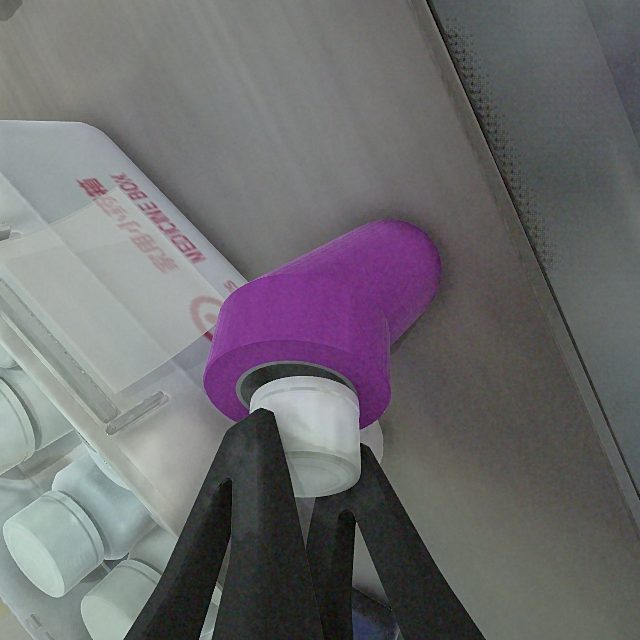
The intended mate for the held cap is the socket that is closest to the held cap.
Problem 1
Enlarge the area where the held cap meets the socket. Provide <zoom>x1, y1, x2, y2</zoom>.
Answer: <zoom>220, 320, 420, 520</zoom>
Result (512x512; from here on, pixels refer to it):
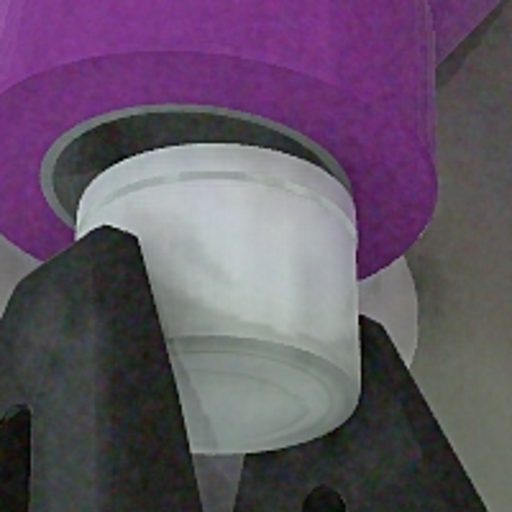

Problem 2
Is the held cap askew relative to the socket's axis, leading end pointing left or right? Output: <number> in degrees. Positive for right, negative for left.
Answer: -3

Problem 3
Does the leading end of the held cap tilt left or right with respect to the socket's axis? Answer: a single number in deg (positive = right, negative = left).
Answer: -3

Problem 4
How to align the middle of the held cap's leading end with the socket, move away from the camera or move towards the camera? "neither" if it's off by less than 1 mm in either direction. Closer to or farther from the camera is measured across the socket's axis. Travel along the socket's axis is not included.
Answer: towards
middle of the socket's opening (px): (196, 194)
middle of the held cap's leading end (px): (217, 220)
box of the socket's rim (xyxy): [52, 111, 340, 265]
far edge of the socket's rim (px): (190, 264)
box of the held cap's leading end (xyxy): [78, 143, 355, 285]
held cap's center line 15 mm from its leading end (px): (213, 370)
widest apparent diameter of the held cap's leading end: 277 px
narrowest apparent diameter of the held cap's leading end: 142 px
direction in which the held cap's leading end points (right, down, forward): [0.00, -0.77, 0.64]
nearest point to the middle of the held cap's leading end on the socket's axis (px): (194, 207)
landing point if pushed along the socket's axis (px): (218, 207)
